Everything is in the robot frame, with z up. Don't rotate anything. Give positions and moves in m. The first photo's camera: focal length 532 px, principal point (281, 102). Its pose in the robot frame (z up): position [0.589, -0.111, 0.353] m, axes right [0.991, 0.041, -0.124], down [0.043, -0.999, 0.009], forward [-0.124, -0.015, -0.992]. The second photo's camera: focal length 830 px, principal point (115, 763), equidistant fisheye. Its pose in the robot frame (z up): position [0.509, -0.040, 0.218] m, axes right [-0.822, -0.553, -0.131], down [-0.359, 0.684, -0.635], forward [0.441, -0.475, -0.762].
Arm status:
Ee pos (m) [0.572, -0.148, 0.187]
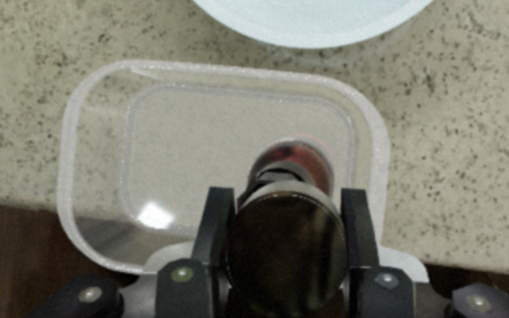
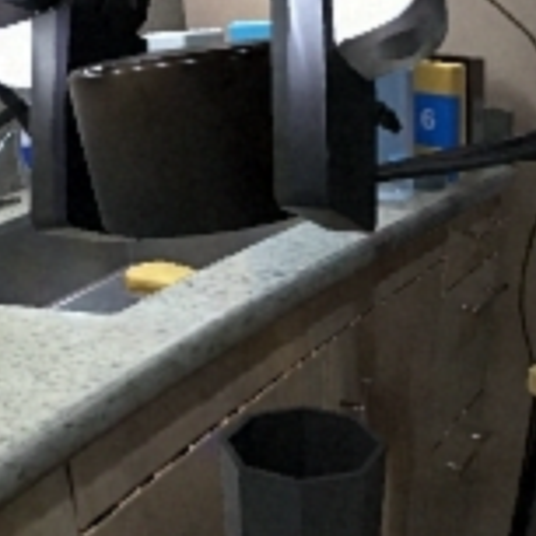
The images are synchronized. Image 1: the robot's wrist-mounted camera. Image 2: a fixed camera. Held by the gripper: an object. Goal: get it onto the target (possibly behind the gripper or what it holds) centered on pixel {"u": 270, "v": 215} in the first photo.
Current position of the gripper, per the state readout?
[0.572, -0.148, 0.187]

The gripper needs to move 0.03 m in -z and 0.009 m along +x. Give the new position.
[0.581, -0.148, 0.157]
